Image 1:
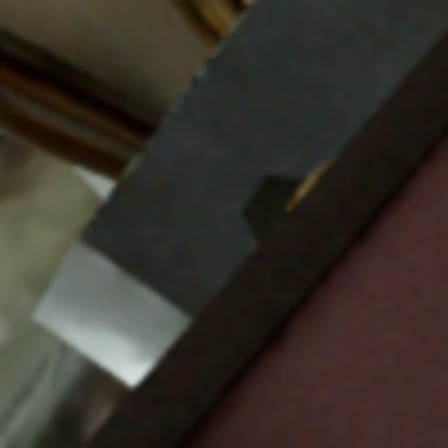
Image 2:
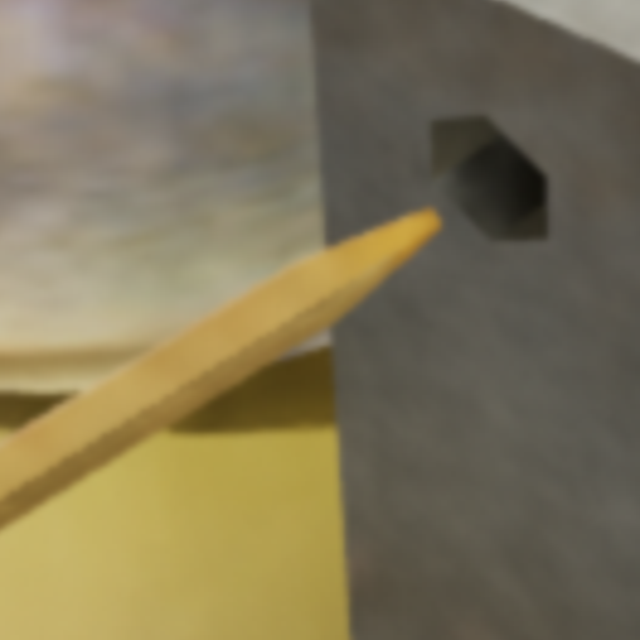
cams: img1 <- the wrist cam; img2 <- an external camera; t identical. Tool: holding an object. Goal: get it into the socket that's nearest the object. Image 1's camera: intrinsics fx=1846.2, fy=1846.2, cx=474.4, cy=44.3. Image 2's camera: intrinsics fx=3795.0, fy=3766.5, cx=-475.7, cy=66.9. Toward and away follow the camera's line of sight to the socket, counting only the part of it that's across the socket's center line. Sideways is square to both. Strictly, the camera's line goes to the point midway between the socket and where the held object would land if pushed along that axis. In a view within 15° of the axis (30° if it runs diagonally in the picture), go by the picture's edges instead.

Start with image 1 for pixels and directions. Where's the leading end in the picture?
(294, 209)
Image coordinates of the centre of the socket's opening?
(291, 219)
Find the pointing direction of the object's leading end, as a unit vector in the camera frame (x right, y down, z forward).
[-0.35, 0.24, 0.91]
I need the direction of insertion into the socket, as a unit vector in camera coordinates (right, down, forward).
[-0.29, 0.27, 0.92]
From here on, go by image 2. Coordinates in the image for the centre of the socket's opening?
(488, 179)
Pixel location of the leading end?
(432, 219)
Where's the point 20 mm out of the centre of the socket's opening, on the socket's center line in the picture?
(246, 344)
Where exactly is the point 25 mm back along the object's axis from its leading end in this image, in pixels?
(100, 423)
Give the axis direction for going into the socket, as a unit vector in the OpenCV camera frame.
[0.78, -0.45, 0.43]
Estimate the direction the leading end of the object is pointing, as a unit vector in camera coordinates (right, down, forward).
[0.82, -0.44, 0.38]
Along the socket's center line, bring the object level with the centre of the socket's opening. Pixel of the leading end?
(495, 175)
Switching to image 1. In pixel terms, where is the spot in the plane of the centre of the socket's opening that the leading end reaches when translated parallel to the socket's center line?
(283, 219)
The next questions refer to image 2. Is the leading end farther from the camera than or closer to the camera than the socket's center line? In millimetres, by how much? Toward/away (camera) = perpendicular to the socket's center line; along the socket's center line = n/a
Closer, 0.8 mm
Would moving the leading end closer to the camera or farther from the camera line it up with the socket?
Farther
